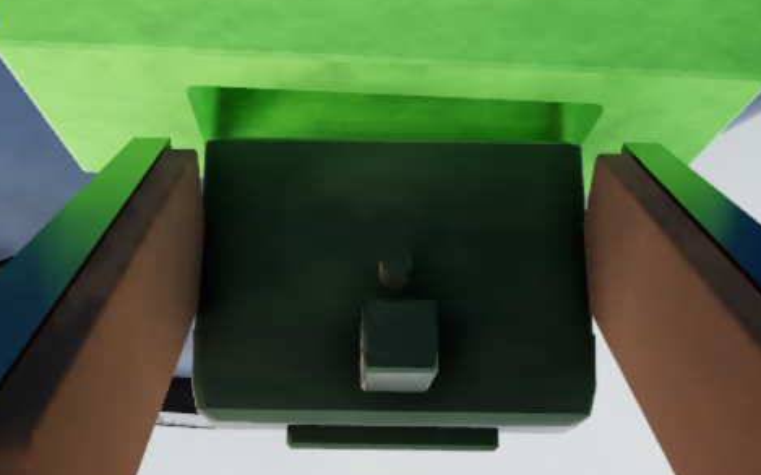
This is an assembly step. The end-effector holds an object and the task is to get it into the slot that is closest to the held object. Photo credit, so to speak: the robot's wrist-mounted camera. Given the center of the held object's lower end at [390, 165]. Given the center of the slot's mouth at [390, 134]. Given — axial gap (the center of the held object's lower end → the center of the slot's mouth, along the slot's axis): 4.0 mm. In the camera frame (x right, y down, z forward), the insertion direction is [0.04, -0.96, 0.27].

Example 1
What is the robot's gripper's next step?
It's lined up and straight, so push it straight in.
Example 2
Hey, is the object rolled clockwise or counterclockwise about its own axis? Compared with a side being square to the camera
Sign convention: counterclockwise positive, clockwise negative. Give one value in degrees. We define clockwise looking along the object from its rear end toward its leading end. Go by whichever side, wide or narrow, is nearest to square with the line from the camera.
-3
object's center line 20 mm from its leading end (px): [390, 325]
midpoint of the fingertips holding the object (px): [393, 216]
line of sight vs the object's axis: 62 degrees
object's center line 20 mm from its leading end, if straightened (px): [385, 326]
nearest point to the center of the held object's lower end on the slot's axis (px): [389, 164]
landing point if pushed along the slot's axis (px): [391, 135]
